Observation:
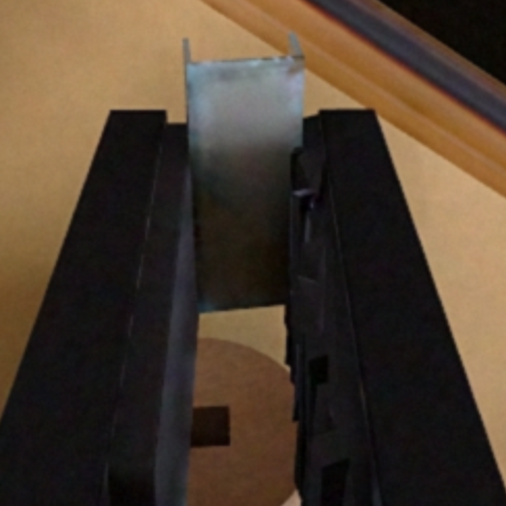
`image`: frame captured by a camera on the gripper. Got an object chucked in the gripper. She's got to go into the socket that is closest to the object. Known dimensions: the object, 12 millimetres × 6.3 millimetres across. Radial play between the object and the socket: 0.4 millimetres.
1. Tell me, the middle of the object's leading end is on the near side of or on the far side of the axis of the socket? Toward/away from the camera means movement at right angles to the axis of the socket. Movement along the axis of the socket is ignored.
Near side
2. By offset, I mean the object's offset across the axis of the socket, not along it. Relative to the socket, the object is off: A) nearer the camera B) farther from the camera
A
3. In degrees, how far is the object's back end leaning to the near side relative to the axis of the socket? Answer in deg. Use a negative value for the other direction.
4
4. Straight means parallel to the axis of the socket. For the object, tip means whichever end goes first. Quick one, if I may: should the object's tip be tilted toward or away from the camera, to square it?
Toward
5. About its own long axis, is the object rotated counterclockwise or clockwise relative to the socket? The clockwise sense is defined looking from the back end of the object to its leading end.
Counterclockwise
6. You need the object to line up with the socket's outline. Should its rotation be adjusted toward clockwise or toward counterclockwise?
It should be adjusted toward clockwise.
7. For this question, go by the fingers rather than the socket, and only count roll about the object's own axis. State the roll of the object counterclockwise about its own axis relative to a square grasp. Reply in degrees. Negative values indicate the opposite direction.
7
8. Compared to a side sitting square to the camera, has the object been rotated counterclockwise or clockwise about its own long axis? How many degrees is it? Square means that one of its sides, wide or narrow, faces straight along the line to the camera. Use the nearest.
Counterclockwise, 7 degrees
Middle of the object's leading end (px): (244, 290)
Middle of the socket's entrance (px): (183, 427)
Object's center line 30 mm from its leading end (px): (242, 73)
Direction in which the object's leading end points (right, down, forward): [0.00, 0.88, 0.48]
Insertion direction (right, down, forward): [0.01, 0.91, 0.41]
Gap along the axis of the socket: 25 mm
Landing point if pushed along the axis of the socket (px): (247, 438)
